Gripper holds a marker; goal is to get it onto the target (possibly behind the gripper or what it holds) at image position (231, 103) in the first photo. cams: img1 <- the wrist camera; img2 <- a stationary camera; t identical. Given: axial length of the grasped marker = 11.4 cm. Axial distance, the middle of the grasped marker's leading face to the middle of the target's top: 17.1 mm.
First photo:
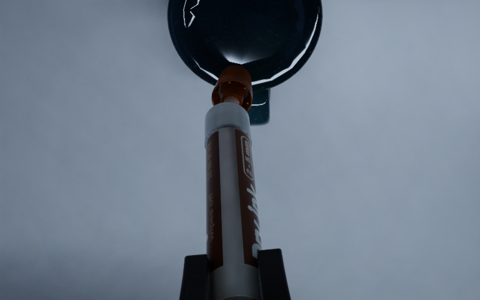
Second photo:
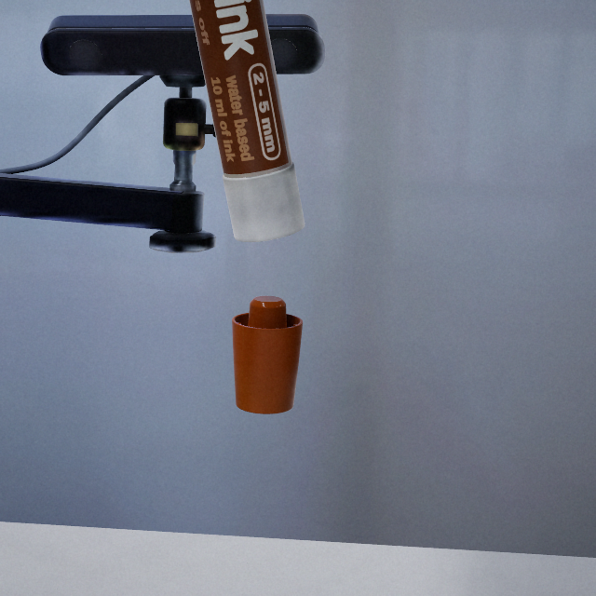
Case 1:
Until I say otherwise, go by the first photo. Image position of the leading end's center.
(227, 120)
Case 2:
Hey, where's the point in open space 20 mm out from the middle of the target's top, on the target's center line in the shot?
(227, 123)
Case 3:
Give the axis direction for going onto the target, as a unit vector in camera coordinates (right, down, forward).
[0.06, -0.46, 0.89]
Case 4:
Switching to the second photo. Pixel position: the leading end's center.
(269, 231)
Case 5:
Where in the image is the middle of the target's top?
(268, 298)
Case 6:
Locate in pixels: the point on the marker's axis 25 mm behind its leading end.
(251, 133)
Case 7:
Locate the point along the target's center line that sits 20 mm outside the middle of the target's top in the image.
(270, 220)
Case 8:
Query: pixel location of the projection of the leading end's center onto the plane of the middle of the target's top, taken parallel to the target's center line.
(267, 298)
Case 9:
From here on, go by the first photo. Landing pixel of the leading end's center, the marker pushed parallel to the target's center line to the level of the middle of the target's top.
(230, 103)
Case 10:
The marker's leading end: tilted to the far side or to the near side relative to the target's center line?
near side
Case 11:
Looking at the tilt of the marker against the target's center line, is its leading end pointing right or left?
left
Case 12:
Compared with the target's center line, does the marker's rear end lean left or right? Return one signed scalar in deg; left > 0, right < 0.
-8
